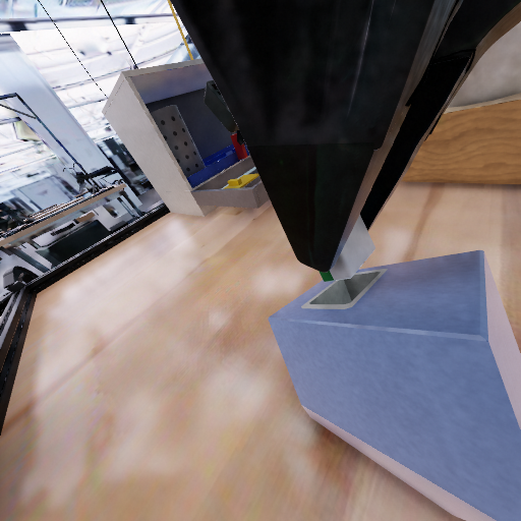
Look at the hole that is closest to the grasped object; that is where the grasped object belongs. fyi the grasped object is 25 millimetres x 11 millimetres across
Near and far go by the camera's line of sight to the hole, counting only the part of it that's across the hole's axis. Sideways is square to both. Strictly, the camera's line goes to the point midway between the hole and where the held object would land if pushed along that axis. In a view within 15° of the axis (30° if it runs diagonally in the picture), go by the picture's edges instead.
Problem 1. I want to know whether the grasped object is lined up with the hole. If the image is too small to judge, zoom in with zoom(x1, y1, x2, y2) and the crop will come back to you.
zoom(250, 190, 440, 380)
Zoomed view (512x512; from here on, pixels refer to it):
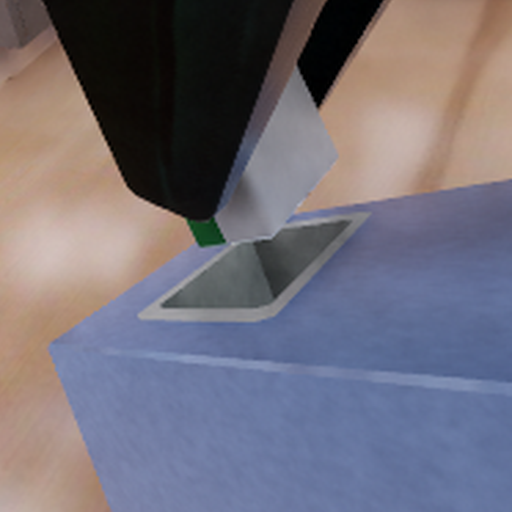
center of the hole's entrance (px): (258, 262)
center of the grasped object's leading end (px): (273, 204)
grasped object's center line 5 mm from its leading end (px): (258, 171)
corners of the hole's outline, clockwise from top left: (154, 309), (253, 232), (355, 218), (266, 308)
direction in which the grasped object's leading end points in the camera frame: [0.46, 0.89, 0.07]
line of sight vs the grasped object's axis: 73 degrees
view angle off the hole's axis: 73 degrees
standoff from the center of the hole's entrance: 8 mm
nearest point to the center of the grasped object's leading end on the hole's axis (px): (239, 210)
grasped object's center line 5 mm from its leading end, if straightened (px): (260, 170)
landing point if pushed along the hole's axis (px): (294, 259)
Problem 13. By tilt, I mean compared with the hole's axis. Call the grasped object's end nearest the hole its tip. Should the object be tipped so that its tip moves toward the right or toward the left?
Its tip should move toward the left.
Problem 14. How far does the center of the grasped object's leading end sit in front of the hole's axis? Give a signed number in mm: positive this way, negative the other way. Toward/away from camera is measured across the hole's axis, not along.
+2
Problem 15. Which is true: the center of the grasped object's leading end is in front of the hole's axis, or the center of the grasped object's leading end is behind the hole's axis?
in front
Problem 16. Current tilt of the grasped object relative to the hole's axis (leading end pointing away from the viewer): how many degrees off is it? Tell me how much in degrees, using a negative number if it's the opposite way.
+5
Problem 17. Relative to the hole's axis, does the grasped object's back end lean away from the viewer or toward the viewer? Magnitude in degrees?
toward, 5 degrees
